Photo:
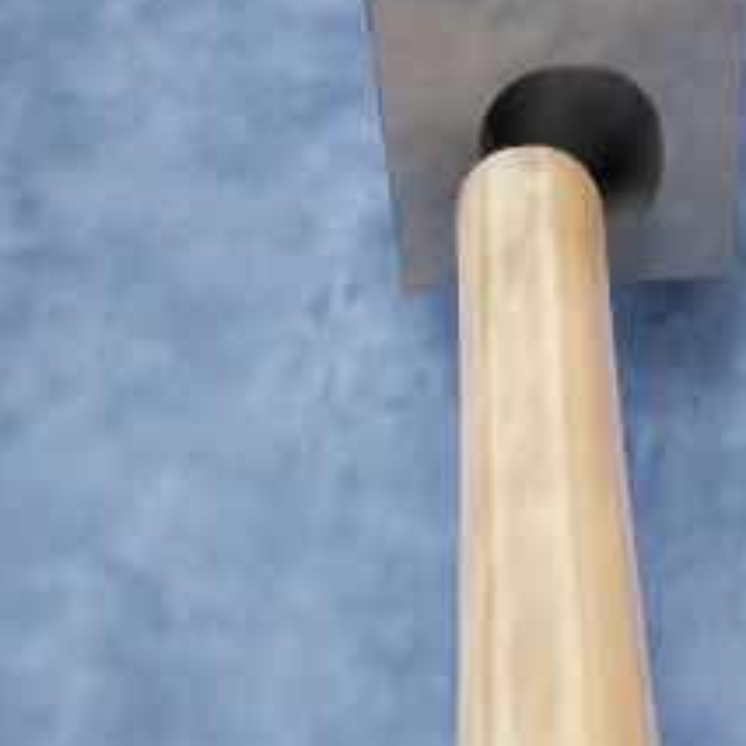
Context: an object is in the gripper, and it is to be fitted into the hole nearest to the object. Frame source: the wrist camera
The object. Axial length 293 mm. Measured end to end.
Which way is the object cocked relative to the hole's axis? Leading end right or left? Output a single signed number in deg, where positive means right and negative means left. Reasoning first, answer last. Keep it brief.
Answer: Leading end at (530, 214)
50 mm back along its center line: (545, 504)
If it were straight, that would be at (547, 507)
The difference has a component of 1.0 px left
At about 8.83 px/mm, that's 1.0 / 8.83 = 0.1 mm
Its tail end leans asin(0.1 / 50) = 0° that way
Final answer: 0
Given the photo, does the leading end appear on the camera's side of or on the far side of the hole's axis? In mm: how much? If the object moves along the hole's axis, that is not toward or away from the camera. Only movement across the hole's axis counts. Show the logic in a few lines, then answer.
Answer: Leading end at (530, 214), hole at (572, 158)
Gap along the axis ≈ 2.9 mm
Pushed straight in, it lands at (529, 200)
Its miss has a component of 38.9 px away from the camera
Scale that way ≈ 5.45 px/mm
Offset = 38.9 / 5.45 = 7.1 mm
Final answer: far side, 7.1 mm
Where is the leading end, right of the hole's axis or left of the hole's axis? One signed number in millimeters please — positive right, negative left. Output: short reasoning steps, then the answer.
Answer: Leading end at (530, 214), hole at (572, 158)
Gap along the axis ≈ 2.9 mm
Pushed straight in, it lands at (529, 200)
Its miss has a component of 45.7 px left
Scale that way ≈ 7.12 px/mm
Offset = 45.7 / 7.12 = 6.4 mm
Final answer: -6.4
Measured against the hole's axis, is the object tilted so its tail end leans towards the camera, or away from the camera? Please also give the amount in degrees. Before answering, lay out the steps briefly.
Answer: If it were straight, the object would be seen about 42° from end-on
It's seen about 41° from end-on
Its tail end leans 42 - 41 = 1° towards the camera, so its leading end points away from the camera
Final answer: towards, 1 degree
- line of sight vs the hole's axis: 40 degrees
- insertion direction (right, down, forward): [-0.02, -0.58, 0.81]
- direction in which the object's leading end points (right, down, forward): [-0.02, -0.57, 0.82]
